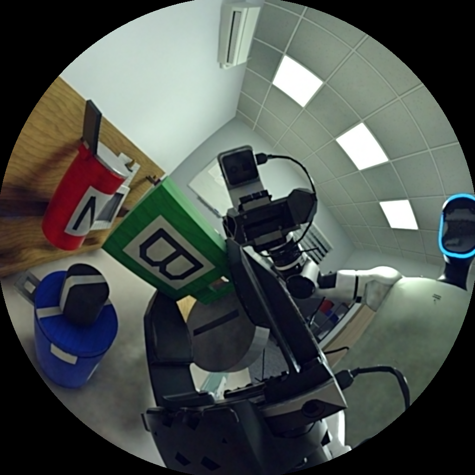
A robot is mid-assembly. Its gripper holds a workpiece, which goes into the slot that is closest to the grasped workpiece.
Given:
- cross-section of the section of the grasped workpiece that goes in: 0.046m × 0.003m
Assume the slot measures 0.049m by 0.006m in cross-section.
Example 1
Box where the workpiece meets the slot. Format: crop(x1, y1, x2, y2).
crop(50, 150, 290, 390)
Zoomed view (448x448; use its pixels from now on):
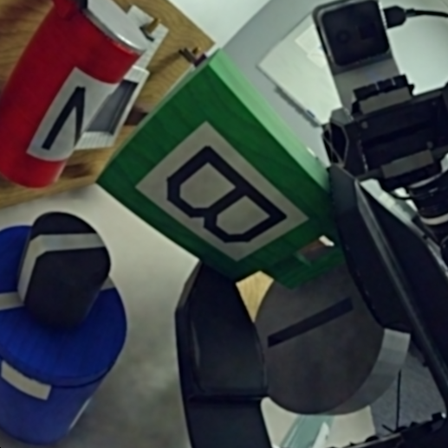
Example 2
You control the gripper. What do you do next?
Tilt the workpiece's back end 4 deg down in the image and 5 deg away from the camera, pivoting on its leading end. Turn it 2 deg clockwise, as seen from its back end. Move the workpiece 28.1 mm down in the image and 7.5 mm away from the camera. Then guide it straight in.
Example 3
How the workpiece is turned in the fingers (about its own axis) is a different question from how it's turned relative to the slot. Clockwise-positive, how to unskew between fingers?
-2°
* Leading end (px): [335, 264]
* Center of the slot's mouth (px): [305, 325]
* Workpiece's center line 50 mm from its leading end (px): [245, 191]
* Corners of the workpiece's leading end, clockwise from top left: [290, 284], [384, 233], [387, 239], [291, 290]
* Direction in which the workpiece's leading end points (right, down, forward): [0.51, 0.63, 0.59]
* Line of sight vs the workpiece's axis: 43 deg
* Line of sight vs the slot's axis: 47 deg
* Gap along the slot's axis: 5.6 mm
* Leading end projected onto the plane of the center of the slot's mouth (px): [344, 269]
